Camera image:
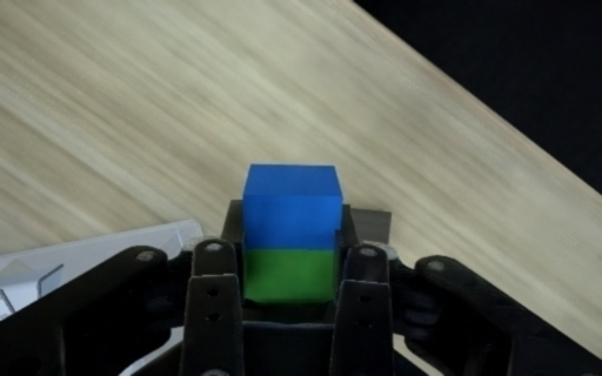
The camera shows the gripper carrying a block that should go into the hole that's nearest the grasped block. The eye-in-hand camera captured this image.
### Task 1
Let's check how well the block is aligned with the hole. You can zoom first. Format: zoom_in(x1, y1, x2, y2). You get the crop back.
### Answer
zoom_in(180, 120, 420, 360)
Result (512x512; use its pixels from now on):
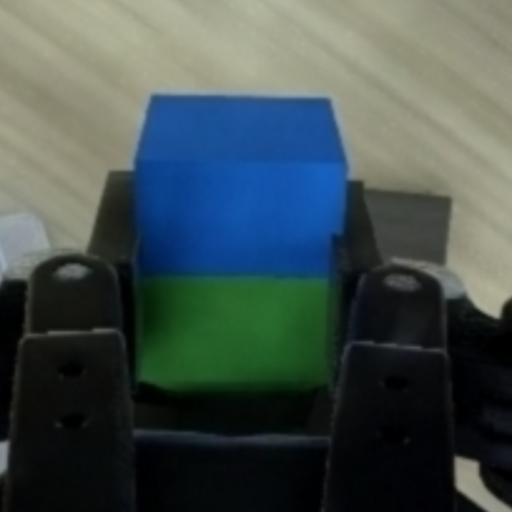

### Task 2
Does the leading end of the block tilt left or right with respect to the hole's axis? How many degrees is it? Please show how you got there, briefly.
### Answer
Leading end at (235, 355)
30 mm back along its center line: (239, 201)
If it were straight, that would be at (239, 198)
The difference has a component of 0.3 px right
At about 5.93 px/mm, that's 0.3 / 5.93 = 0.1 mm
Its rear end leans asin(0.1 / 30) = 0° that way
Final answer: 0 deg

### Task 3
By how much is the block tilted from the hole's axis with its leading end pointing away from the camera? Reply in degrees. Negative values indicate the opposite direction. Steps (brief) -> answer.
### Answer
Leading end at (235, 355)
30 mm back along its center line: (239, 201)
If it were straight, that would be at (239, 198)
The difference has a component of 2.7 px towards the camera
At about 2.16 px/mm, that's 2.7 / 2.16 = 1.2 mm
Its rear end leans asin(1.2 / 30) = 2° that way, so its leading end points away from the camera
Final answer: 2

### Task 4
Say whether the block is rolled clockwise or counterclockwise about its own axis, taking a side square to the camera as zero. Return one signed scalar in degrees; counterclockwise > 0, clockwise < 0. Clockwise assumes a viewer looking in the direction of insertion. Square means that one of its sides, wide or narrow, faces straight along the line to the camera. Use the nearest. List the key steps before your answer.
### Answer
Across its leading end, its midline runs from (160, 354) to (310, 356)
Square to the camera, that would run from (160, 353) to (310, 356)
So it's rolled about 1° counterclockwise
Final answer: 1

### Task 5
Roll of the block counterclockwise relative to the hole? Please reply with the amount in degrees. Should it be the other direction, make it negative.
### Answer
14

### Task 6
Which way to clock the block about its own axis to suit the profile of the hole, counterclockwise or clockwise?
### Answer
clockwise

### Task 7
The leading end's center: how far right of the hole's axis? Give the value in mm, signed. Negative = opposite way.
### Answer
0.4

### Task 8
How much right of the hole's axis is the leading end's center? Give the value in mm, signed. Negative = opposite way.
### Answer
0.4
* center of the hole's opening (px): (233, 364)
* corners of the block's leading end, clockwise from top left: (165, 315), (305, 318), (315, 400), (154, 397)
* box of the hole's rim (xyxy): [116, 312, 335, 428]
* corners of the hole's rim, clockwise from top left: (173, 312), (335, 333), (306, 428), (116, 399)
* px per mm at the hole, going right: 5.5
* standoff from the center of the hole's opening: 3.0 mm
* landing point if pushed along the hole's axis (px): (235, 369)
